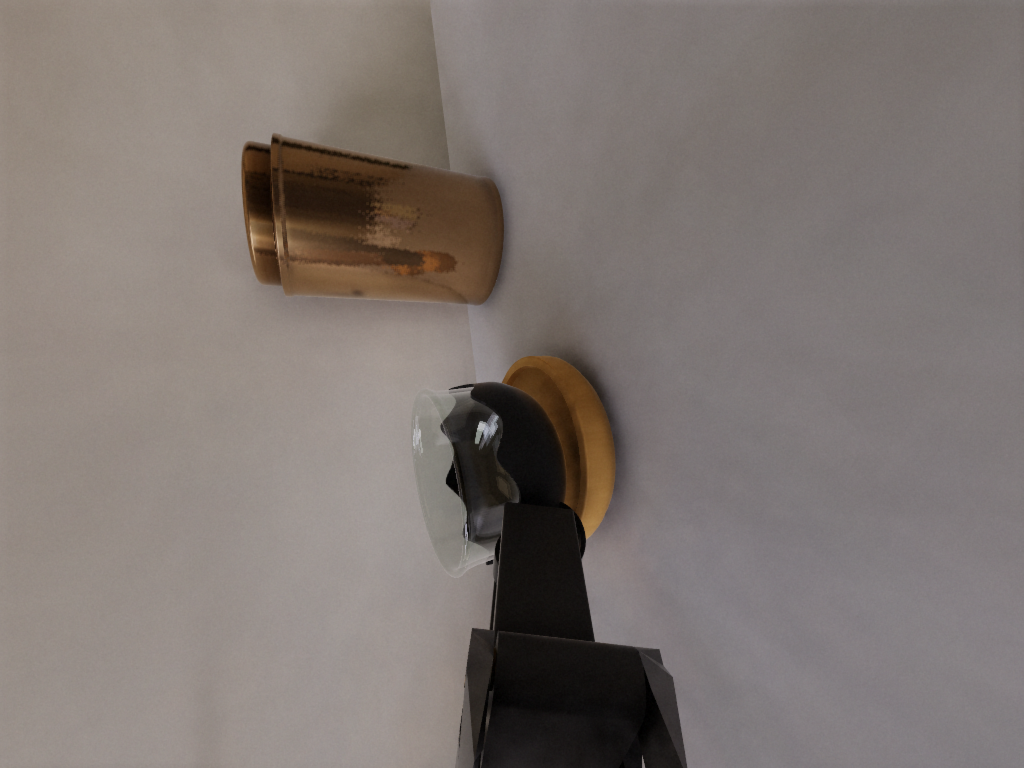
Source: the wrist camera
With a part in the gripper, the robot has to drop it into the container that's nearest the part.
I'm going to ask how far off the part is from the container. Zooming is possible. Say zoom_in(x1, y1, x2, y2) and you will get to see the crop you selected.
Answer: zoom_in(330, 280, 750, 700)
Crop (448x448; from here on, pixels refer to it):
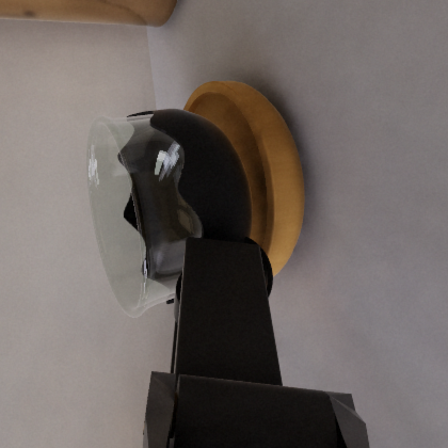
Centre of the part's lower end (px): (217, 188)
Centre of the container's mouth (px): (213, 181)
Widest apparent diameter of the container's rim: 187 px
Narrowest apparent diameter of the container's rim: 84 px
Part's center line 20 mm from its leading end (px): (175, 198)
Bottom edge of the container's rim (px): (227, 276)
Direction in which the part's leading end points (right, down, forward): [0.89, -0.12, 0.44]
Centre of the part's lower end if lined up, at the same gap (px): (207, 182)
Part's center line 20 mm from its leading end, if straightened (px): (175, 194)
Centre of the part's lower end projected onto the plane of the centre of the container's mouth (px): (224, 187)
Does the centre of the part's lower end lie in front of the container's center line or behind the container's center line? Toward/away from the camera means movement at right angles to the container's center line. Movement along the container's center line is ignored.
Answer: In front
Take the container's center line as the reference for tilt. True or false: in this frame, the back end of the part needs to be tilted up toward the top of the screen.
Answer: True
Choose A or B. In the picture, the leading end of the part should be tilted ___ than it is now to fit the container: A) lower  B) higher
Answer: A
